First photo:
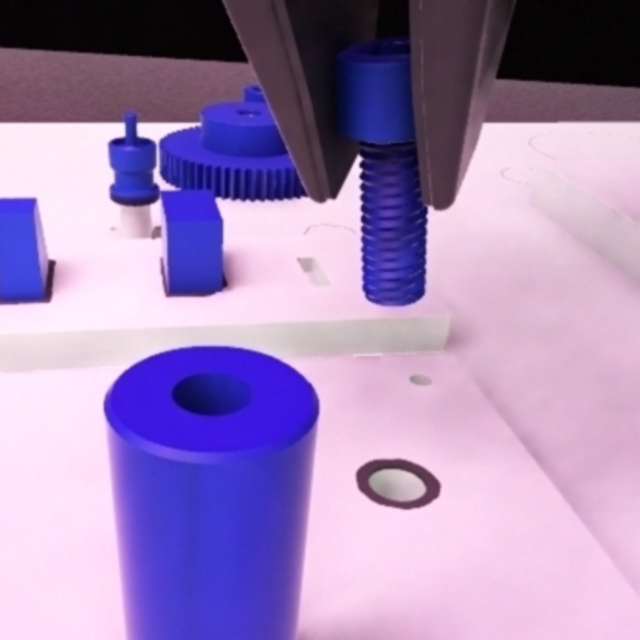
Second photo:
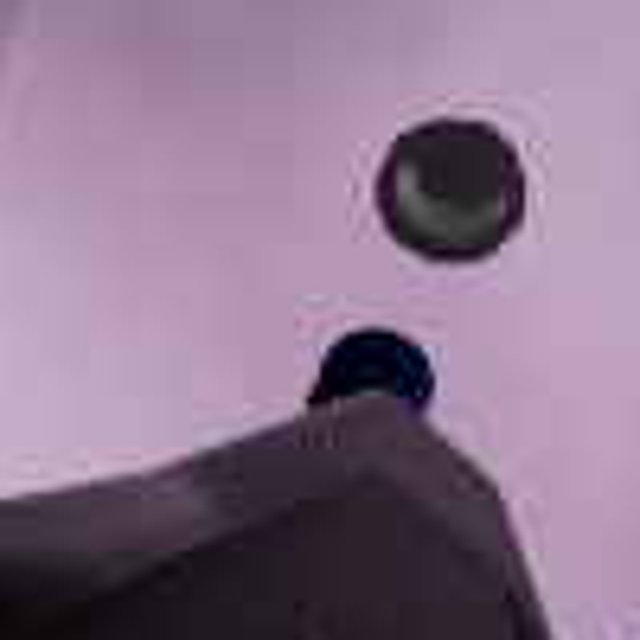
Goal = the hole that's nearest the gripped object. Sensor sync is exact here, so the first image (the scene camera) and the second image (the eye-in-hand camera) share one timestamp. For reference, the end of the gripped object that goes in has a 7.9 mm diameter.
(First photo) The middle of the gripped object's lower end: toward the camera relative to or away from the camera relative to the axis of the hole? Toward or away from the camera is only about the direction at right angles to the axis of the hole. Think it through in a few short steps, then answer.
The first photo: leading end at (393, 292), hole at (397, 482)
The second photo: leading end at (378, 377), hole at (451, 192)
Let g be the gap along the axis, d the offset away from the first photo's camera, and s the offset to the right in the first photo
s ≈ -4.7 mm
In the first photo it looks 23.6 mm out along the axis: 0.8 g + 0.6 d + 0.02 s = 23.6
In the second photo it looks -0.4 mm across the axis (right is positive): -0.93 d + 0.36 s = -0.4
Solving: g = 30.7 mm, d = -1.4 mm
Answer: toward
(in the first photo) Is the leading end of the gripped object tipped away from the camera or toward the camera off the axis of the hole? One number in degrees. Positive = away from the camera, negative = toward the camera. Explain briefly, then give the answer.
Leading end at (393, 292)
20 mm back along its center line: (394, 126)
If it were straight, that would be at (418, 124)
The difference has a component of 2.6 px toward the camera
At about 2.12 px/mm, that's 2.6 / 2.12 = 1.2 mm
Its rear end leans asin(1.2 / 20) = 3° that way, so its leading end points away from the camera
Answer: 3
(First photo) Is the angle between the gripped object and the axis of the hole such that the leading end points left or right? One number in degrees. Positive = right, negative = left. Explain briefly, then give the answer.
Leading end at (393, 292)
20 mm back along its center line: (394, 126)
If it were straight, that would be at (418, 124)
The difference has a component of 23.6 px left
At about 9.09 px/mm, that's 23.6 / 9.09 = 2.6 mm
Its rear end leans asin(2.6 / 20) = 7° that way, so its leading end points right
Answer: 7
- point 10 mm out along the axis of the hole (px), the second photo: (438, 228)
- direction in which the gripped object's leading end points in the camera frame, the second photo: [0.24, -0.31, 0.92]
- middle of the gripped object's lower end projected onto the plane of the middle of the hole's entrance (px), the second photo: (426, 244)
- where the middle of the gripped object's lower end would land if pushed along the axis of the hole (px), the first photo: (365, 482)
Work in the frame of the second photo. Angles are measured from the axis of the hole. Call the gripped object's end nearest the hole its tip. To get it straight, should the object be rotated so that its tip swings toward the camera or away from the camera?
Away from the camera
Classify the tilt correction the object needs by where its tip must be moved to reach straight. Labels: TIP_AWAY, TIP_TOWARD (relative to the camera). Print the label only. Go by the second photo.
TIP_AWAY
